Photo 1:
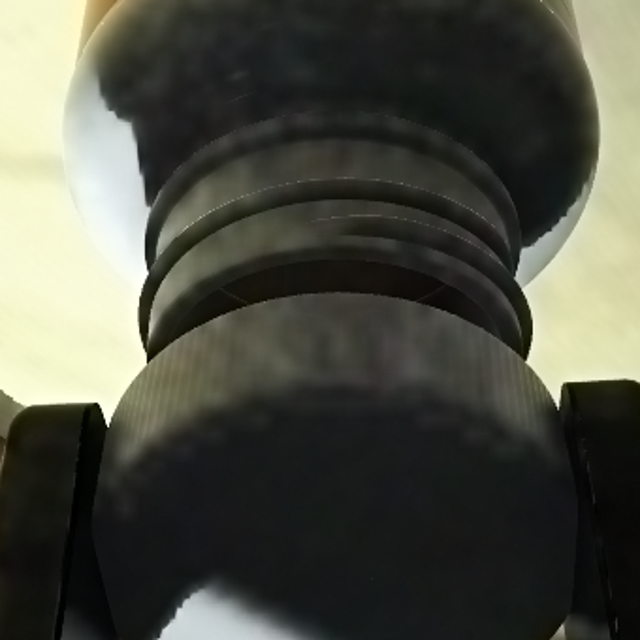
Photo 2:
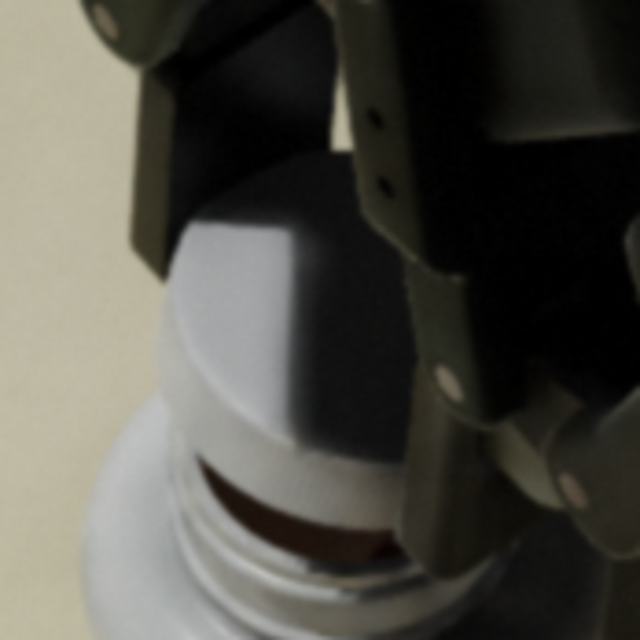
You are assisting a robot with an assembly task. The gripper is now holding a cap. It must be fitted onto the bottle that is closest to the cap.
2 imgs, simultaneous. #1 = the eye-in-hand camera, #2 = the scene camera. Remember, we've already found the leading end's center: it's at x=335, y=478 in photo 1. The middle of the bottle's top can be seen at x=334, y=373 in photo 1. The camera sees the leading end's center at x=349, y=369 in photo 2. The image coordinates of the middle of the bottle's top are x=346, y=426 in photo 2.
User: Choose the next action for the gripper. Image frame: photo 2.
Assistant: Swing the cap's back end 11° left and 8° closer to the camera, pivoting on its leading end. Then push it straight on.
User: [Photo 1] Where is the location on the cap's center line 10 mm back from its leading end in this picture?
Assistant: x=337, y=565
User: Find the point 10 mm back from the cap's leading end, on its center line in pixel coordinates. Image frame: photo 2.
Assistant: x=367, y=310
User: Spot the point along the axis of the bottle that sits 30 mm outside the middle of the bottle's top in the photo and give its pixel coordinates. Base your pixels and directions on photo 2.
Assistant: x=347, y=280
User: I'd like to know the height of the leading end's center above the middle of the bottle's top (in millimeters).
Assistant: 12 mm
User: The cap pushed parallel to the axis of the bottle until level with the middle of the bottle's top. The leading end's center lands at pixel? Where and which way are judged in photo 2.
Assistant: x=348, y=424
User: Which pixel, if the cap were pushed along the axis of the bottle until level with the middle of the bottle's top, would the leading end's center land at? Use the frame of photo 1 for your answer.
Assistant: x=333, y=371
